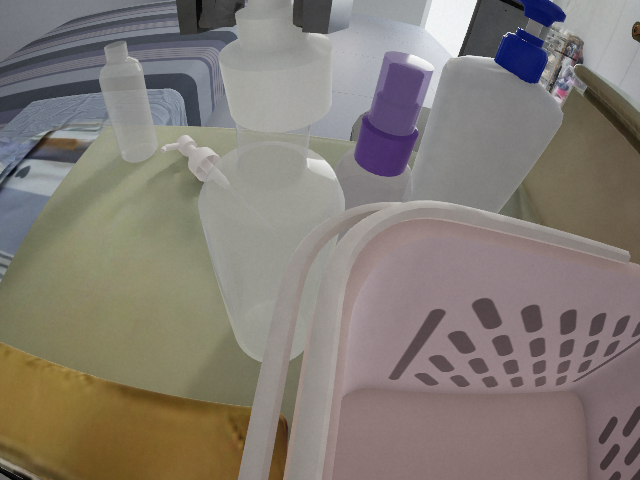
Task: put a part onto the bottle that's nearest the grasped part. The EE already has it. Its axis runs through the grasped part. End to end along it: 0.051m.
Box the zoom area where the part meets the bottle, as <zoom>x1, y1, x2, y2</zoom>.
<zoom>110, 0, 390, 280</zoom>
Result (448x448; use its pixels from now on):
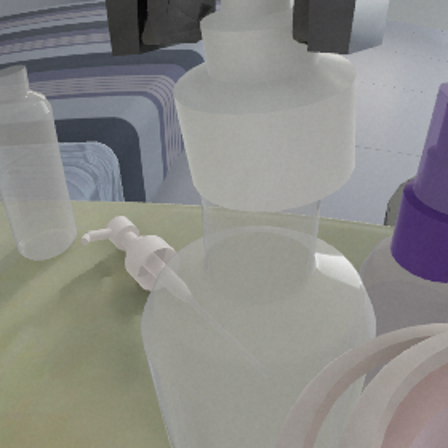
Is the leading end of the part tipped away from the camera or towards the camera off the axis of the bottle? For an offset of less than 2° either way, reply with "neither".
away
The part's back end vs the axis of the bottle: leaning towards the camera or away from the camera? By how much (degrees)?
towards, 3°
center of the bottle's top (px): (259, 261)
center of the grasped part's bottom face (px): (273, 165)
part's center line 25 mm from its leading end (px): (262, 9)
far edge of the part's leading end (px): (273, 130)
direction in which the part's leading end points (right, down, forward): [-0.01, 0.56, 0.83]
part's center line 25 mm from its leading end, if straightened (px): (284, 7)
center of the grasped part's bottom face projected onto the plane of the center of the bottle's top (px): (268, 258)
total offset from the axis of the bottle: 0.19 cm
